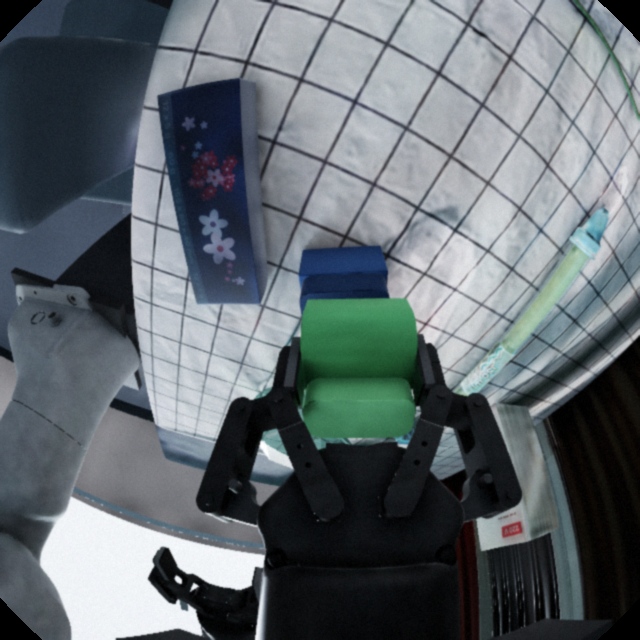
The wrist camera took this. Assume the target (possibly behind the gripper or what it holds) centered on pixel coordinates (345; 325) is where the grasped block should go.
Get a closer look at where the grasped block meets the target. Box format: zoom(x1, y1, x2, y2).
zoom(230, 220, 450, 440)
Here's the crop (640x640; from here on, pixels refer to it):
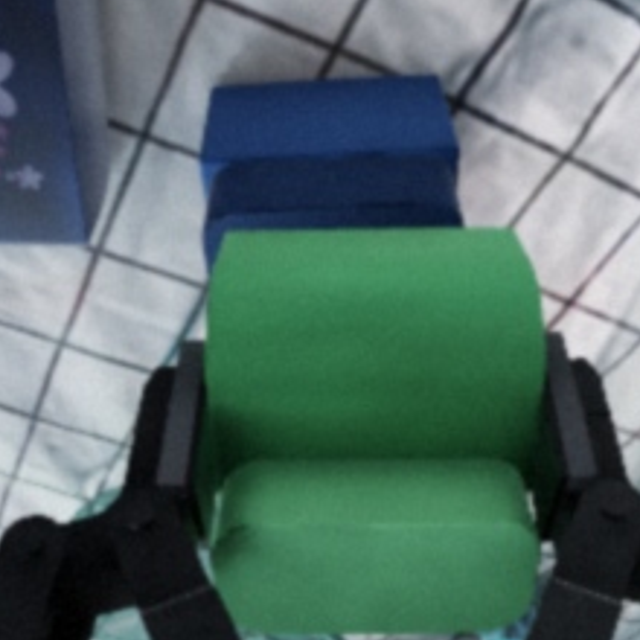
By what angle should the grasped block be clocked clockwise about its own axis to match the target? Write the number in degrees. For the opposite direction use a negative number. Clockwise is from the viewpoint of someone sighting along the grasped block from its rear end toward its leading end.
-1
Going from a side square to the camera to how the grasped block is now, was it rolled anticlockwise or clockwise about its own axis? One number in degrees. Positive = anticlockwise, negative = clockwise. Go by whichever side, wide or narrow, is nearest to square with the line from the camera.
-3
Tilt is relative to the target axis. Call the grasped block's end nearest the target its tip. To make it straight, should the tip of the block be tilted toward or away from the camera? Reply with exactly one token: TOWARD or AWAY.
TOWARD
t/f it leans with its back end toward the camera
true
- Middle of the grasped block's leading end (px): (370, 357)
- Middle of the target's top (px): (336, 306)
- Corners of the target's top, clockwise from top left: (195, 213), (469, 200), (452, 383), (227, 393)
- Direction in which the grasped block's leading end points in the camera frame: [0.08, -0.42, 0.91]
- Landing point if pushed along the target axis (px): (366, 308)
